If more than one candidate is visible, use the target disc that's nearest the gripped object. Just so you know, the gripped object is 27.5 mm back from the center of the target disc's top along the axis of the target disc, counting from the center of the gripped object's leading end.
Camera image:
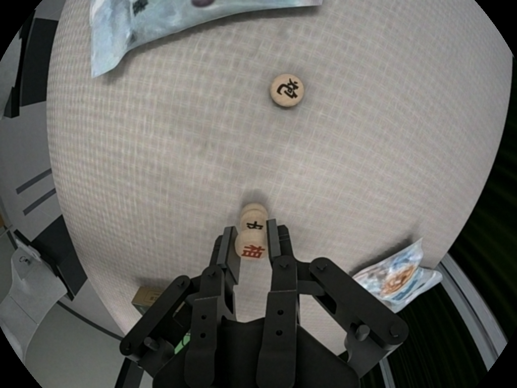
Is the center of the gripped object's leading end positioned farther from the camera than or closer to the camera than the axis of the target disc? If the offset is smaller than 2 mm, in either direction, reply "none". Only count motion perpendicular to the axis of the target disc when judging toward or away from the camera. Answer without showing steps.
closer

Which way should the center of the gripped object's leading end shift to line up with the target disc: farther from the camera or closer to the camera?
farther

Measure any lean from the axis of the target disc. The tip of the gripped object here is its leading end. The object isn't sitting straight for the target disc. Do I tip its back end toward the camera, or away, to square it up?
Toward

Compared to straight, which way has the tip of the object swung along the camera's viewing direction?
Toward the camera

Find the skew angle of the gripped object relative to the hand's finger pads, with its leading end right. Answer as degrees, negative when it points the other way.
0

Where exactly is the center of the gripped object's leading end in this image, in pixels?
(252, 238)

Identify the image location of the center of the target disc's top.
(254, 227)

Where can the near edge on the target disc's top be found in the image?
(255, 216)

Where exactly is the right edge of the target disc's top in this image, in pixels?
(268, 228)

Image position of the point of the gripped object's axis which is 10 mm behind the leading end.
(253, 250)

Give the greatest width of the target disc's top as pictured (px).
28 px

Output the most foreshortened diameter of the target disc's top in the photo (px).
22 px

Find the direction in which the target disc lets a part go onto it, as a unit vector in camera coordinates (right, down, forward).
[0.03, -0.45, 0.89]

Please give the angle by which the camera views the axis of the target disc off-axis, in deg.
37°

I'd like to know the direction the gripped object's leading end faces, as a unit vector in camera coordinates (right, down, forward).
[-0.04, -0.62, 0.79]

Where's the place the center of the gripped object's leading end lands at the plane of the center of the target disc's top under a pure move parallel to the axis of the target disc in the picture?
(254, 217)

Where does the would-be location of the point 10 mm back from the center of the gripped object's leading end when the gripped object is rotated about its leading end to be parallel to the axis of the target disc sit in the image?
(252, 248)
